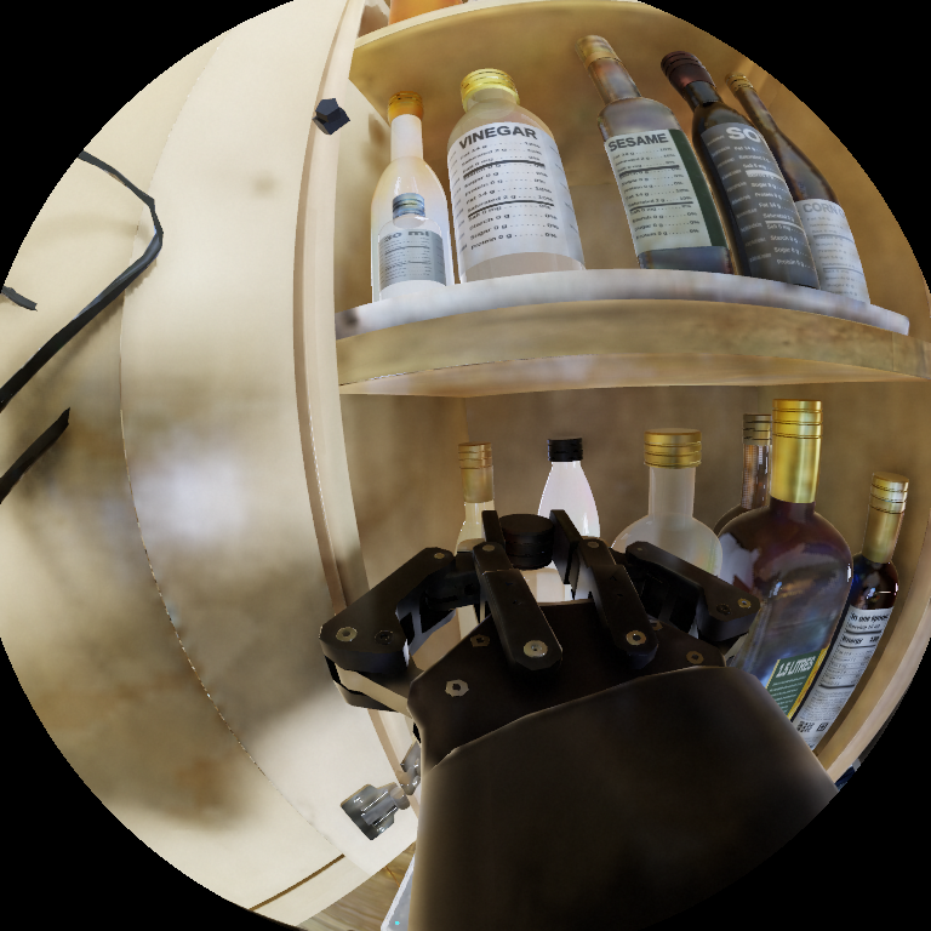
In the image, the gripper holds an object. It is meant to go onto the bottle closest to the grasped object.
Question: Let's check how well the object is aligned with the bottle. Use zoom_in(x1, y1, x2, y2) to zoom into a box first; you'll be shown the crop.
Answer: zoom_in(470, 480, 610, 620)
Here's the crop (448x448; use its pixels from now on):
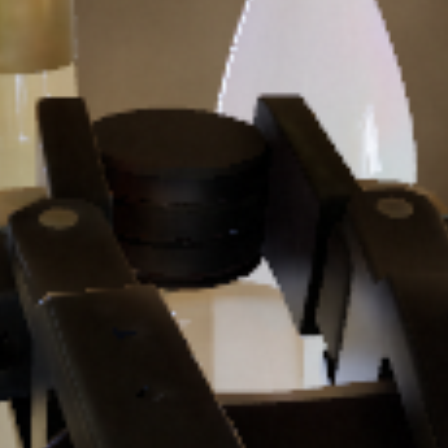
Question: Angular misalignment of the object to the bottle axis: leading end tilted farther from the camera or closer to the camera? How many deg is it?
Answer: 0°
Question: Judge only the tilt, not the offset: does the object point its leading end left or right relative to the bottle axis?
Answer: Left
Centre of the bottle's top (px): [227, 315]
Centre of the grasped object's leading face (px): [169, 248]
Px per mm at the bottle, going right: 6.2
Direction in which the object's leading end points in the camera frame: [0.00, 0.98, 0.18]
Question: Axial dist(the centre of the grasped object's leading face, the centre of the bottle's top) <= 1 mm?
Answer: No
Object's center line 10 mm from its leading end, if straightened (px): [167, 190]
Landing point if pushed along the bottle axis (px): [171, 316]
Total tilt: 5°
